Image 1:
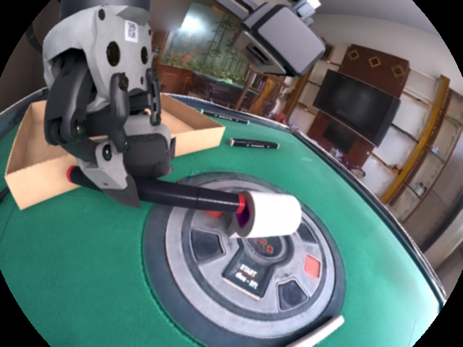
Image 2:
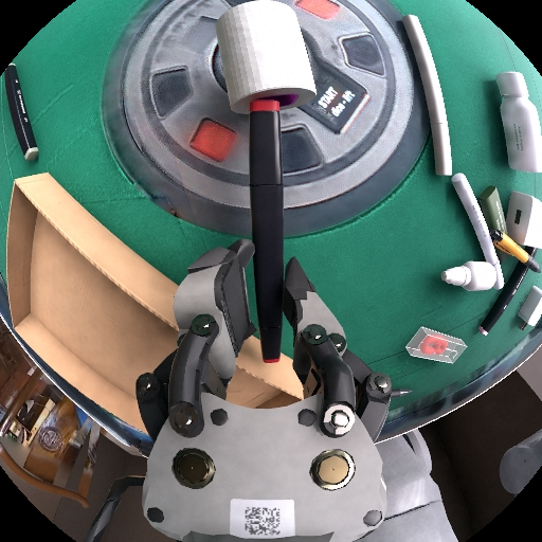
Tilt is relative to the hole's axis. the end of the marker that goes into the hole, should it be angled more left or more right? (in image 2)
left
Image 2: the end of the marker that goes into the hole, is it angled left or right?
right
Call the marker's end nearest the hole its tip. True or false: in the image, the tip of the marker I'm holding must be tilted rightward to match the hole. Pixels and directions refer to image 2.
False
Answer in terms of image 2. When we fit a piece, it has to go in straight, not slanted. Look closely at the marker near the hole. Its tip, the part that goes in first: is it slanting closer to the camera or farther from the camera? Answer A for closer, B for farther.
A
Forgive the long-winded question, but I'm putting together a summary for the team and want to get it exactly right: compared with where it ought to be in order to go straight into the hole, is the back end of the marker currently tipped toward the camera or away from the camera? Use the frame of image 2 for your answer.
Away
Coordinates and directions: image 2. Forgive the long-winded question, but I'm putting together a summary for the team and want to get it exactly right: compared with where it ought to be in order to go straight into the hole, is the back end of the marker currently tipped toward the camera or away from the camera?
Away
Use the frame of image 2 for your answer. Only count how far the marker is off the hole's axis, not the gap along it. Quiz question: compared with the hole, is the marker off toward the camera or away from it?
Toward it
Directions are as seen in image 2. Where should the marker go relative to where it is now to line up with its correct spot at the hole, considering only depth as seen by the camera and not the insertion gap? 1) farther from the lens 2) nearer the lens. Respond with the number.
1
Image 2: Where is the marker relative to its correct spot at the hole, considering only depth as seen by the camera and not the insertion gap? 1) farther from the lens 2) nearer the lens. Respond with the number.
2
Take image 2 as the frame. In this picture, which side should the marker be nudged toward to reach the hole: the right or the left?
It should be nudged toward the right.
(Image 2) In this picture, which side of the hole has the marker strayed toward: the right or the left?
It has strayed toward the left.
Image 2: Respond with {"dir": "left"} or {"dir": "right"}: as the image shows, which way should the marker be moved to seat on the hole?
{"dir": "right"}
